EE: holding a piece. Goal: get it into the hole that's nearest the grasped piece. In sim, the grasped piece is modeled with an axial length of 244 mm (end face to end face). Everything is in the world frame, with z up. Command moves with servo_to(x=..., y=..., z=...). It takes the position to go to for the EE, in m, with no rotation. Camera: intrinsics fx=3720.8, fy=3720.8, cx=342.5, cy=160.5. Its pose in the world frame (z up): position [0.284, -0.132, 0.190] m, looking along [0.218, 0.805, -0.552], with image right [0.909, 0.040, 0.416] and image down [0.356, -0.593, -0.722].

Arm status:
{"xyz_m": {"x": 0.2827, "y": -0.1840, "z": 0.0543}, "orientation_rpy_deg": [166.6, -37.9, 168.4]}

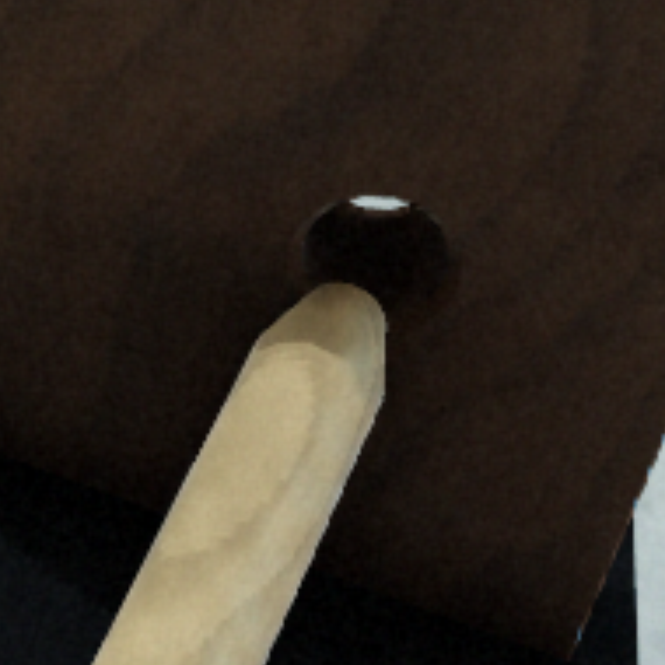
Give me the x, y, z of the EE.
{"x": 0.2827, "y": -0.1840, "z": 0.0543}
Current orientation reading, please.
[166.6, -37.9, 168.4]
